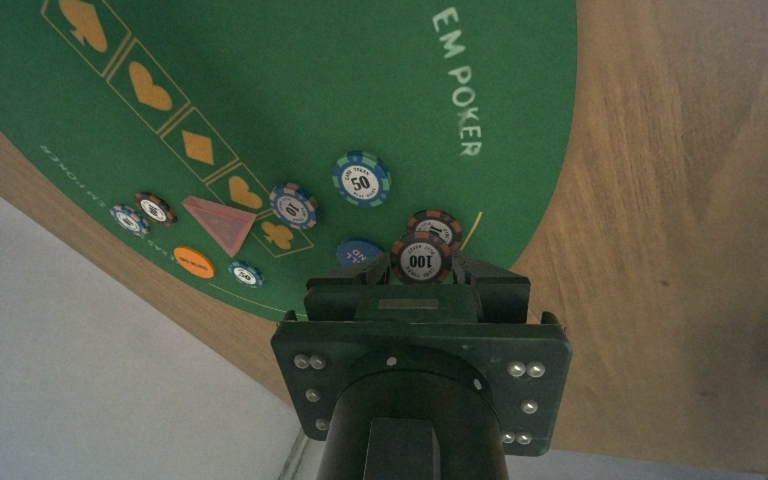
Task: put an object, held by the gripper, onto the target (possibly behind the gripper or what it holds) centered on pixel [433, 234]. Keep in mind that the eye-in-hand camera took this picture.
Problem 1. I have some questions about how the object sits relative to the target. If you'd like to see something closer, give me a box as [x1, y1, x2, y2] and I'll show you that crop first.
[340, 180, 460, 300]
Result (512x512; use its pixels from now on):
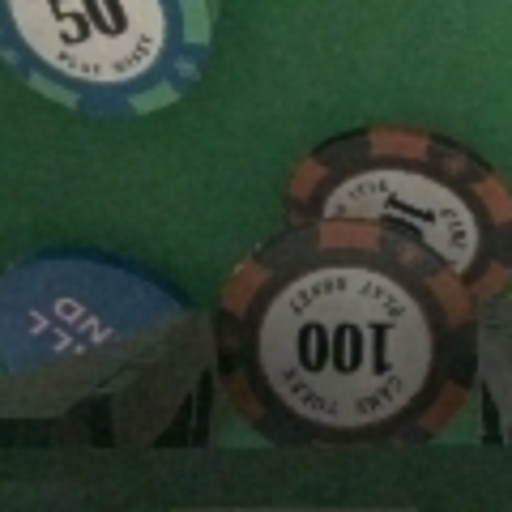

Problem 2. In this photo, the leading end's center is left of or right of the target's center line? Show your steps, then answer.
Leading end at [345, 340], target at [398, 232]
Gap along the axis ≈ 26.1 mm
Pushed straight on, it lands at [379, 229]
Its miss has a component of 18.9 px left
Scale that way ≈ 6.12 px/mm
Offset = 18.9 / 6.12 = 3.1 mm
=> Left

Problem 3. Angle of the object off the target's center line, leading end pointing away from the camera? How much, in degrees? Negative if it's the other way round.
26

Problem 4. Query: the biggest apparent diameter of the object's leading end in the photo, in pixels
264 px

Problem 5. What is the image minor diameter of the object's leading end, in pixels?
243 px

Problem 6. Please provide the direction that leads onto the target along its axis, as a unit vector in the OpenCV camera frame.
[0.30, -0.66, 0.69]
